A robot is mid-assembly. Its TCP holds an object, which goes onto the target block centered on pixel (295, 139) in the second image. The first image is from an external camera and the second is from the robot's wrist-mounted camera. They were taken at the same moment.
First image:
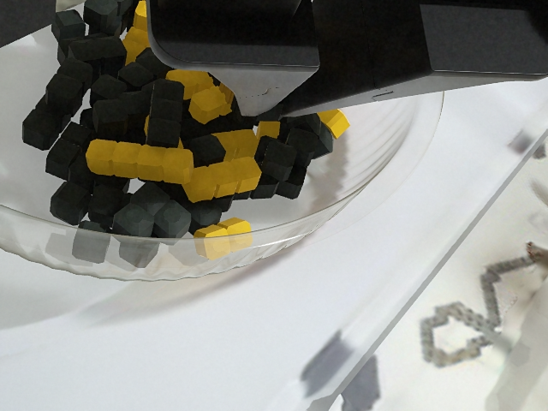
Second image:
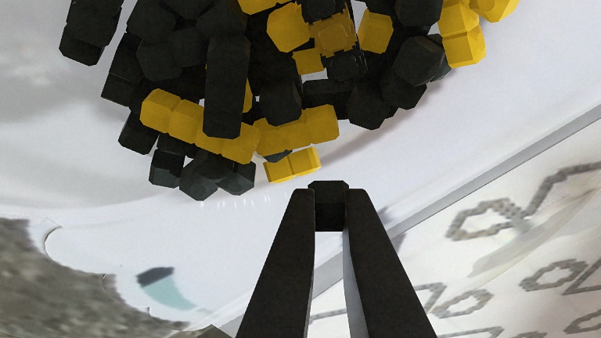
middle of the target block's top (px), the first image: (224, 170)
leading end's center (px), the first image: (264, 109)
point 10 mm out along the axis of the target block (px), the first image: (232, 146)
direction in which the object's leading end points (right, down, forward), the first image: [-0.21, 0.60, 0.77]
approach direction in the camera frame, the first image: [-0.24, 0.61, 0.76]
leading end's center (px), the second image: (327, 195)
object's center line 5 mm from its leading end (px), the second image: (328, 212)
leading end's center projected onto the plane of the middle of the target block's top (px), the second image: (322, 130)
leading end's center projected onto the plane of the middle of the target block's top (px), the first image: (246, 164)
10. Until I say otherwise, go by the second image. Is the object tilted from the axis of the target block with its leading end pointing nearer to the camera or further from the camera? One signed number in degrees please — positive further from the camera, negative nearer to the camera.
0
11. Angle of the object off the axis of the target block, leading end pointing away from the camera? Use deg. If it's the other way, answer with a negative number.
0
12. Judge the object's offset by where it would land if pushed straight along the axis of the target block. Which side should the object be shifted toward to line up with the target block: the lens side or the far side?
the far side
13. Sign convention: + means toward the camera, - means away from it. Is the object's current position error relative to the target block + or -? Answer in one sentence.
The error is +.
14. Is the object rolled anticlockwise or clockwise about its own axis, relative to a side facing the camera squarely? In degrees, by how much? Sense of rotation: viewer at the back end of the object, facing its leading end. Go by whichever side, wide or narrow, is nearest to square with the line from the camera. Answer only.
3° clockwise
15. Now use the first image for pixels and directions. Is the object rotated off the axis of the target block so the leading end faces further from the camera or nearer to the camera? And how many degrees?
1° further
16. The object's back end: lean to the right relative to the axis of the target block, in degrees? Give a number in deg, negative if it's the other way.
-1
